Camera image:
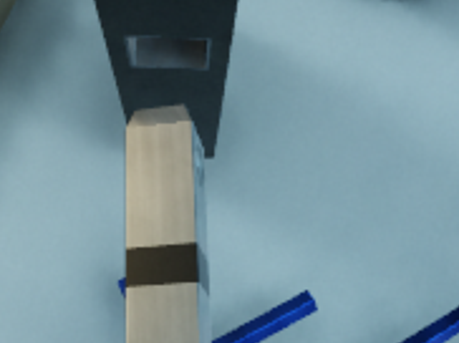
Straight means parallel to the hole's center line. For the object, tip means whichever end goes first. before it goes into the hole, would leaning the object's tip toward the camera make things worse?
no
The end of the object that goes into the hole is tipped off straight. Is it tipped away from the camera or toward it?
away
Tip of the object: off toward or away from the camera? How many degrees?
Away, 10.7°
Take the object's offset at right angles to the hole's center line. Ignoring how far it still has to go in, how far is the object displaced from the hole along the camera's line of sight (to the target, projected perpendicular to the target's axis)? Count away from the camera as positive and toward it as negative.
+2.5 mm
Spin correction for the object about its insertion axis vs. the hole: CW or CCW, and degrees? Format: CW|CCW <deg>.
CW 10.7
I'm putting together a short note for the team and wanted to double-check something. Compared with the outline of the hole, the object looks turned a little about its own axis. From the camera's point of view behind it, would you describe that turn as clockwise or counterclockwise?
Counterclockwise
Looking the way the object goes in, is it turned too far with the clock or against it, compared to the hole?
Against it
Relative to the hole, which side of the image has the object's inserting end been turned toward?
Left
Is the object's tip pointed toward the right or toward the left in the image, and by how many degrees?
Toward the left, 3.9°
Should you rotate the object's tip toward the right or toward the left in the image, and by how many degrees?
Toward the right, 3.9°
